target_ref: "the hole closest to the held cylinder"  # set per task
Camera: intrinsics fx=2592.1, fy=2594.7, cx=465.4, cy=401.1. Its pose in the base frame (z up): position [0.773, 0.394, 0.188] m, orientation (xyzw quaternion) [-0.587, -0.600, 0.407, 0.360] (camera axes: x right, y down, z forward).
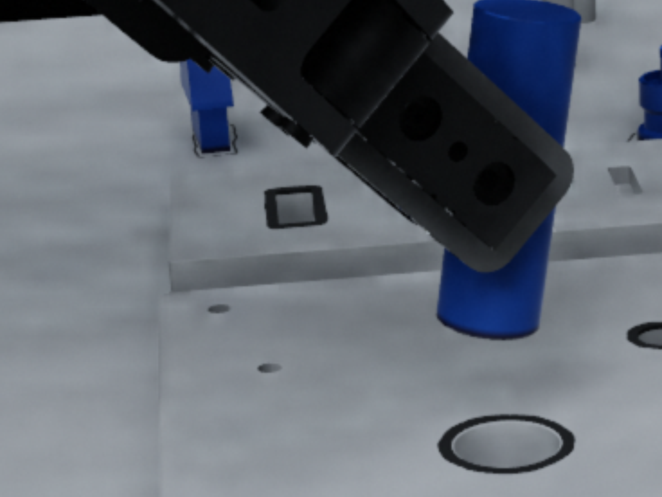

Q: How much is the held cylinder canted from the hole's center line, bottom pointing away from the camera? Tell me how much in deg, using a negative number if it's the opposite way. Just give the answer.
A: -4
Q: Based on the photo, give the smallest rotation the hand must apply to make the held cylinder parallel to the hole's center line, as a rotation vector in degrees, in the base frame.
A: [9, 4, 0]
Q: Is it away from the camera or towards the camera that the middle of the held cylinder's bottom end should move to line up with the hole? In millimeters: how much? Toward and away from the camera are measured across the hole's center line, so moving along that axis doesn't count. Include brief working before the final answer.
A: Bottom at (487, 323), hole at (506, 443)
Gap along the axis ≈ 20.8 mm
Pushed straight in, it lands at (493, 445)
Its miss has a component of 1.7 px towards the camera
Scale that way ≈ 2.7 px/mm
Offset = 1.7 / 2.7 = 0.6 mm
Answer: 0.6 mm away
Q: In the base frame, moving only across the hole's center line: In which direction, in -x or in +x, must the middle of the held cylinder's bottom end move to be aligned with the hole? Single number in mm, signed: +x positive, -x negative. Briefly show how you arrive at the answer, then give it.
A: Move right ≈ 2.2 mm, along [-0.06, 1.00, 0.00]
Move away from the camera ≈ 0.6 mm, along [-1.00, -0.06, 0.00]
x: 2.2 × -0.06 + 0.6 × -1.0 = -0.7 mm
Answer: -0.7
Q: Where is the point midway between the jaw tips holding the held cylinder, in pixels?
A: (463, 167)
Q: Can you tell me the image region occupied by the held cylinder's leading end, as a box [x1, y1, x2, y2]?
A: [435, 305, 539, 341]
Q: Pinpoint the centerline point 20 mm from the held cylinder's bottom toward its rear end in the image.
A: (503, 198)
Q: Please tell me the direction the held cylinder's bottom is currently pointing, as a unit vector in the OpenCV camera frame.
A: [-0.12, 0.93, 0.35]
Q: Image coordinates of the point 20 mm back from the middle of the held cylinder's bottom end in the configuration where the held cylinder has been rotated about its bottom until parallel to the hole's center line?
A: (481, 200)
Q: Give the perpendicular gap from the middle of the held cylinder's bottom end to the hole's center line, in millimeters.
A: 2.3
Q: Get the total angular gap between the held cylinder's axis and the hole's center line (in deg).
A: 10
